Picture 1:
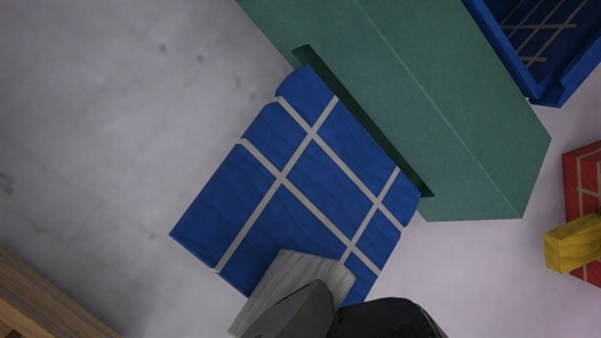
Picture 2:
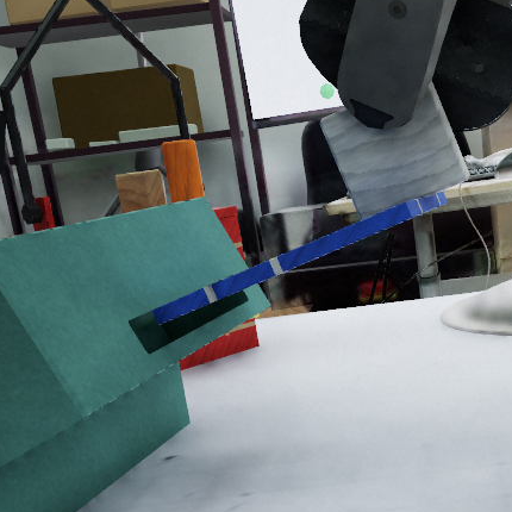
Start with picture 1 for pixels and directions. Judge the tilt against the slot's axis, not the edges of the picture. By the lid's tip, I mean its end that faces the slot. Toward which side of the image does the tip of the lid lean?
Right
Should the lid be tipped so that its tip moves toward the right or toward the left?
Its tip should move toward the left.
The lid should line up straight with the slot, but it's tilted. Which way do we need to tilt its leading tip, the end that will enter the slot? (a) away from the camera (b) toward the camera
a
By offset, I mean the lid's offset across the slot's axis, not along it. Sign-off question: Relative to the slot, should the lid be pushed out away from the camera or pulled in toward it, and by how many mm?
Out away from the camera, 2 mm
